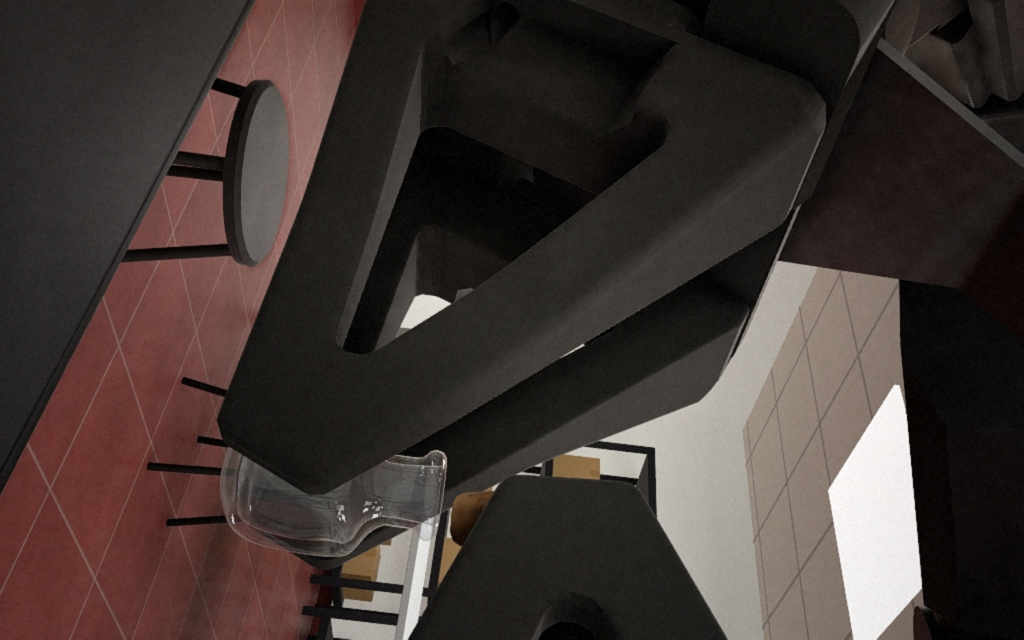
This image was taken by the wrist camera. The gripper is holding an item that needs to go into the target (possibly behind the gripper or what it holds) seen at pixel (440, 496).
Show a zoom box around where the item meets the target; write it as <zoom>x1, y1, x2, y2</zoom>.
<zoom>350, 400, 560, 610</zoom>
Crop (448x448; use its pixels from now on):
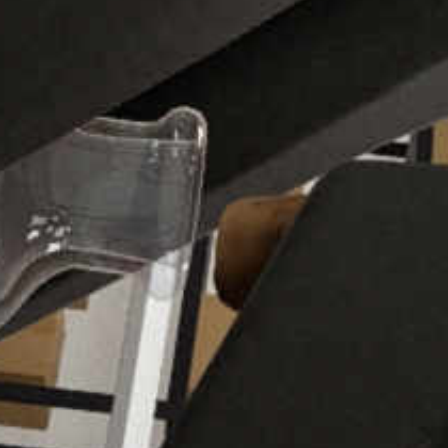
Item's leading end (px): x=220, y=251
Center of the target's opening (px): x=192, y=206
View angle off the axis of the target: 87.8 deg
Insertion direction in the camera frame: [-0.99, -0.12, -0.01]
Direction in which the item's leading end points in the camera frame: [-0.97, -0.06, 0.22]
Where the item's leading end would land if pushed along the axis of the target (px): x=180, y=246
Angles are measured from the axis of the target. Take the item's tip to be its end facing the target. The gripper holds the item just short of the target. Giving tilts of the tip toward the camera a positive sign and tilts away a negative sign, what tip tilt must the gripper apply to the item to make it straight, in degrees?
+14.0°
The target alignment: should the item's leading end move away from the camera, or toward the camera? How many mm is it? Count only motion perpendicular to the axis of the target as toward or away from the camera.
Unclear from this view: probably between 3 mm away and 16 mm away. I'd look again from closer, or from another side.
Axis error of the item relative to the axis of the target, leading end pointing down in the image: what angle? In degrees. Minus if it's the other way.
0.2
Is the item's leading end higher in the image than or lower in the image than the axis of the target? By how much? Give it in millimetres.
Lower, 2 mm
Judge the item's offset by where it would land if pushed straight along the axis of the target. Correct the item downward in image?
No
